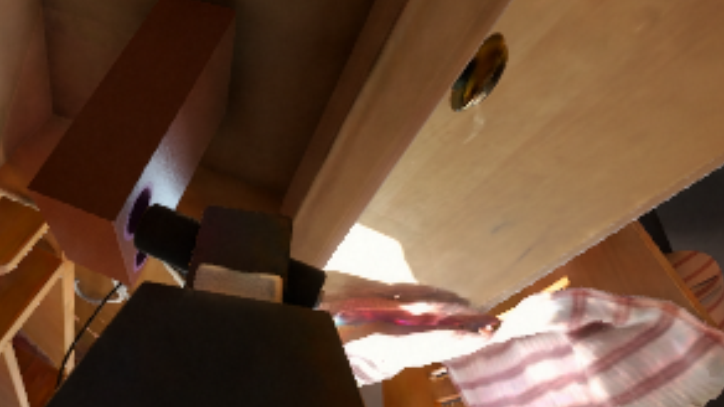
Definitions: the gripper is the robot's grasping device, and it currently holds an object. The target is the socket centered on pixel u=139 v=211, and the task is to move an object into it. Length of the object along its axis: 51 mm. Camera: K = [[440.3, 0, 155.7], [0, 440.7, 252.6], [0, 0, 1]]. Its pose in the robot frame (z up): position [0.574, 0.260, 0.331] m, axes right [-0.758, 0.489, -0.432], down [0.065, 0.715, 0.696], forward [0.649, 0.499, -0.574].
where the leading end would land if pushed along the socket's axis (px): (126, 218)

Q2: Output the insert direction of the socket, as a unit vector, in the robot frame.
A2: [0.82, -0.58, 0.00]
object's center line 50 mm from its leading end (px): (321, 295)
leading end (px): (144, 225)
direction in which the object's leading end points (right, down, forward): [-0.87, -0.36, 0.34]
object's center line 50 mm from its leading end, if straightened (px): (320, 293)
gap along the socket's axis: 5.6 mm

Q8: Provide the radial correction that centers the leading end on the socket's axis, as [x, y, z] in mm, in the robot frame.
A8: [2.4, 3.4, -7.9]

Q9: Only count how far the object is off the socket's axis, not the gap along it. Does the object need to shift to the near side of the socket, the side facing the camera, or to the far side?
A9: far

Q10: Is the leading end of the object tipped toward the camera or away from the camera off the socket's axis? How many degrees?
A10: away, 6°

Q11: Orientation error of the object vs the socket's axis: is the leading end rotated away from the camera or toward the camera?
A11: away

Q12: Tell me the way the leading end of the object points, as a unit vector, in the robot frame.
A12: [0.85, -0.52, -0.07]
